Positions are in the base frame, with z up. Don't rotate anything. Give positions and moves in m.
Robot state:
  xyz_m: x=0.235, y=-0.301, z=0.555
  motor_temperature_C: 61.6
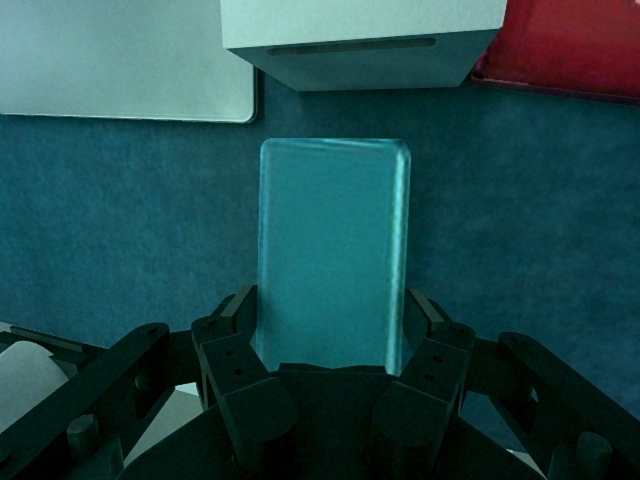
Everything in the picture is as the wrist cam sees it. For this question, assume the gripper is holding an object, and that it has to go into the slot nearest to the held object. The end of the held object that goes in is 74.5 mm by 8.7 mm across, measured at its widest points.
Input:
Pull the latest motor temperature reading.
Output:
61.6 C
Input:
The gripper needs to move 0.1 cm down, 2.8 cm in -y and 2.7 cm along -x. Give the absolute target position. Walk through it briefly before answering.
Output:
Now at x=0.235, y=-0.301, z=0.555
Move by x=-0.027, y=-0.028, z=-0.001
x: 0.235 - 0.027 = 0.208
y: -0.301 - 0.028 = -0.329
z: 0.555 - 0.001 = 0.554
Final answer: x=0.208, y=-0.329, z=0.554
